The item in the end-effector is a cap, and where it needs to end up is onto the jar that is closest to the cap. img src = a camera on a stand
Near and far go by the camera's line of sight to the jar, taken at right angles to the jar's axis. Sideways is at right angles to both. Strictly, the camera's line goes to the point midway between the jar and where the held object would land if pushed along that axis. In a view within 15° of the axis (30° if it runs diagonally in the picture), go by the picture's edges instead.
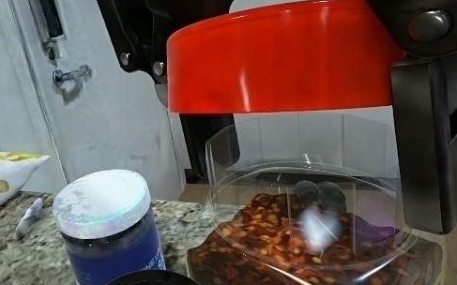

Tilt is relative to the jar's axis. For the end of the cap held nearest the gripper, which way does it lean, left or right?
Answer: right
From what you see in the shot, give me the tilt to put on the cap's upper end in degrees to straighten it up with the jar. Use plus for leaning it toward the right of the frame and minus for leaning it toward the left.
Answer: -3°
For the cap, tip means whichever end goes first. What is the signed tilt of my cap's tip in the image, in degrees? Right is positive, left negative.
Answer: -3°
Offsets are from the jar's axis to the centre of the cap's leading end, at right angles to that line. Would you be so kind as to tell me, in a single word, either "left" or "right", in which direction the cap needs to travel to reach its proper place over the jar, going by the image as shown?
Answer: right
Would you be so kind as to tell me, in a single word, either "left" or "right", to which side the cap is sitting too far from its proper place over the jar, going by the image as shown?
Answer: left
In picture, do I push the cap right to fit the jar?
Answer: Yes
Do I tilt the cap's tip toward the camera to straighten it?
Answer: No.
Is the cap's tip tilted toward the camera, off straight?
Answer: Yes.
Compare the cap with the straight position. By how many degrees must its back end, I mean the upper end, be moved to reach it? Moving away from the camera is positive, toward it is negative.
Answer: -17°
